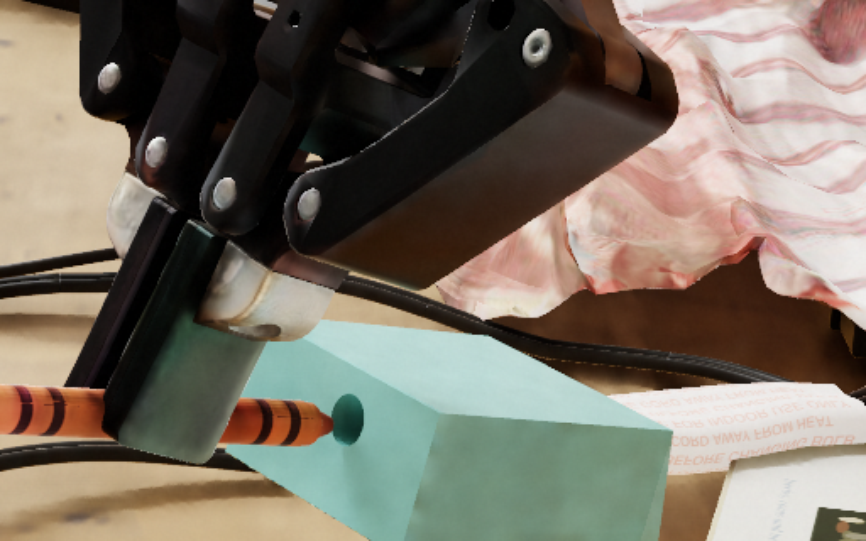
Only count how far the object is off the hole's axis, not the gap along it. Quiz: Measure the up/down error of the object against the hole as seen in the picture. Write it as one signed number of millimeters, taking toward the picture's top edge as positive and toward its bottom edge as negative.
-1.1 mm

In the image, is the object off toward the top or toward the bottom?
Bottom

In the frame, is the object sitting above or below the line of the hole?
Below

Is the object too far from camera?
Yes

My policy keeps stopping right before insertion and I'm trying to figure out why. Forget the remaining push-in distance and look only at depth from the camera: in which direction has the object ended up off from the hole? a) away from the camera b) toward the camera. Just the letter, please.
a

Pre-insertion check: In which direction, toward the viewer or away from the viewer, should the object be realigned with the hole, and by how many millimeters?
Toward the viewer, 2.6 mm

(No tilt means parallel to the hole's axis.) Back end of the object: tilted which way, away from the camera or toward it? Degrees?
Toward the camera, 3.4°

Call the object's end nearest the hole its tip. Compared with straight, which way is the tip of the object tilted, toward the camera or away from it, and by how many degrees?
Away from the camera, 3.4°

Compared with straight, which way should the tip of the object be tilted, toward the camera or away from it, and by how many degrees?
Toward the camera, 3.4°
